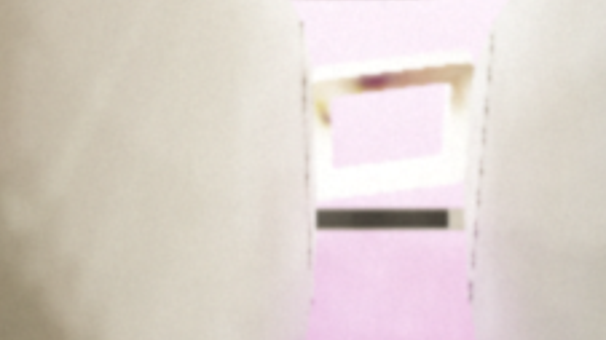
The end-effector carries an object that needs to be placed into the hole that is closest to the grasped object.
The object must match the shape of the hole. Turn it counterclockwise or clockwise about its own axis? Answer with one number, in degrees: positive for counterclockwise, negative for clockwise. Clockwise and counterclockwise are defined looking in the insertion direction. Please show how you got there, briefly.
Across its leading end, its midline runs from (309, 195) to (465, 174)
Matched to the hole, that would run from (307, 184) to (467, 184)
So it's rolled about 11° counterclockwise
So: -11
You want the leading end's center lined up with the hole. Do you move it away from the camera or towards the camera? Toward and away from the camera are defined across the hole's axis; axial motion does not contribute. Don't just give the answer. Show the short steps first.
Leading end at (387, 184), hole at (367, 218)
Gap along the axis ≈ 7.5 mm
Pushed straight in, it lands at (386, 255)
Its miss has a component of 35.9 px towards the camera
Scale that way ≈ 6.46 px/mm
Offset = 35.9 / 6.46 = 5.6 mm
So: away
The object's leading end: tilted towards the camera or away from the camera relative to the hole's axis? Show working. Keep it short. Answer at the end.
Leading end at (387, 184)
10 mm back along its center line: (390, 96)
If it were straight, that would be at (389, 82)
The difference has a component of 12.3 px towards the camera
At about 5.98 px/mm, that's 12.3 / 5.98 = 2.1 mm
Its rear end leans asin(2.1 / 10) = 12° that way, so its leading end points away from the camera
So: away
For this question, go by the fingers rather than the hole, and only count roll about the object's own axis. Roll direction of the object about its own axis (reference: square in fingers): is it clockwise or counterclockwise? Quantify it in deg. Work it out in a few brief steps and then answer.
Across its leading end, its midline runs from (309, 195) to (465, 174)
Square in the fingers, that would run from (308, 182) to (468, 186)
So it's rolled about 13° counterclockwise
So: counterclockwise, 13°
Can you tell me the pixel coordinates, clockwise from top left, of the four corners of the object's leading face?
(307, 188), (463, 167), (467, 180), (310, 201)
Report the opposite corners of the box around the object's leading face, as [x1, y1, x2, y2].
[307, 167, 467, 201]
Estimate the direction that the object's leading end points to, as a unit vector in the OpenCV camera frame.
[0.03, 0.74, 0.67]
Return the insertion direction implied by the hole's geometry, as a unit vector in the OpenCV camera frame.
[0.02, 0.86, 0.51]
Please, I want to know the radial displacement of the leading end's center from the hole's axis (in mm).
5.8 mm
